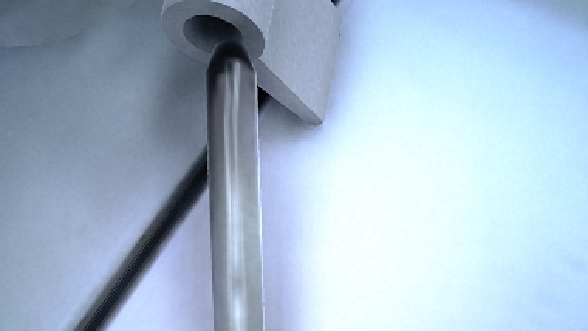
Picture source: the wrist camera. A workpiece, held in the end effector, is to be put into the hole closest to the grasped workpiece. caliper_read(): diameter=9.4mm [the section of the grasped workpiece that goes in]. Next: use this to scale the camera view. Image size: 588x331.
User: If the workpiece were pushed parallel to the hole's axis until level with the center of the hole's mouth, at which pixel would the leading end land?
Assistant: x=231, y=40

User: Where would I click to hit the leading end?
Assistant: x=229, y=47

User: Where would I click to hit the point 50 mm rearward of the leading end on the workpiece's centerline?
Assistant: x=238, y=316

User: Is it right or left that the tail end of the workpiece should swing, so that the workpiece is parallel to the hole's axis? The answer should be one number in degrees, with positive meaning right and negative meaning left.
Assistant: -14

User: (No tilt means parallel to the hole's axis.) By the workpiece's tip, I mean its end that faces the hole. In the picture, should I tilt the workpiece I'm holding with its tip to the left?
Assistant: No

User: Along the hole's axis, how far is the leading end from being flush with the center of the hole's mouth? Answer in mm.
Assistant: 2 mm

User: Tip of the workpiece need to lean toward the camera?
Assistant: No

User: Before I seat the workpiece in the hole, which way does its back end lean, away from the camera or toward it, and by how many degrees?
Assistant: Away from the camera, by 7 degrees.

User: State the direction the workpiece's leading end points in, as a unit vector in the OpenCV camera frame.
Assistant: [-0.03, -1.00, -0.02]
